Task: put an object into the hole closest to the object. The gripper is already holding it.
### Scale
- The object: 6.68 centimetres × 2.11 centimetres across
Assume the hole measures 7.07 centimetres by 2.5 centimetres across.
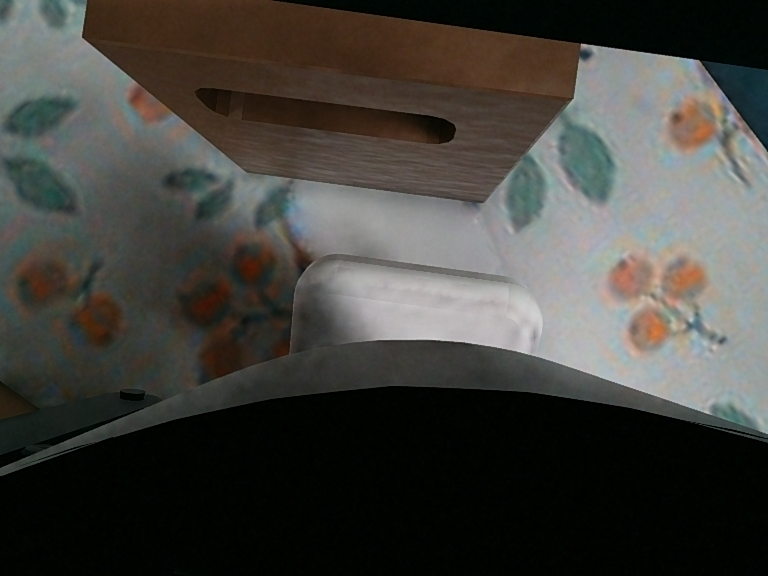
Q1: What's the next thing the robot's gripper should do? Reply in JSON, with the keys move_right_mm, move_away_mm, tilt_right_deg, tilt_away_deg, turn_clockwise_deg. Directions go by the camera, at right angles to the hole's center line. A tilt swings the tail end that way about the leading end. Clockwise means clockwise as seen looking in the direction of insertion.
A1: {"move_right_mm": -31.8, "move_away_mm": 5.5, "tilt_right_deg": -1, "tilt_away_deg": -18, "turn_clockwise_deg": 0}

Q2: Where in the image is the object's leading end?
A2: [425, 267]

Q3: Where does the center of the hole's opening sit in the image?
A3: [327, 117]

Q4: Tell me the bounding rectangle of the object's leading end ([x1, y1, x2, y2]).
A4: [323, 249, 527, 287]

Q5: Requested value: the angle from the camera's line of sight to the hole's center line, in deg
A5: 73.1 degrees

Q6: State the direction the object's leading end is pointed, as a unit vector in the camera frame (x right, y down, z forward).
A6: [0.13, -0.95, -0.29]

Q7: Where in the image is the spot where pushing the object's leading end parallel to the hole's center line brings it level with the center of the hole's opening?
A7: [443, 129]

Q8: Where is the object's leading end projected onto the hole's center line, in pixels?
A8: [308, 252]

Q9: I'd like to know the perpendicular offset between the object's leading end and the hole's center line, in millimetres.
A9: 32.3 mm
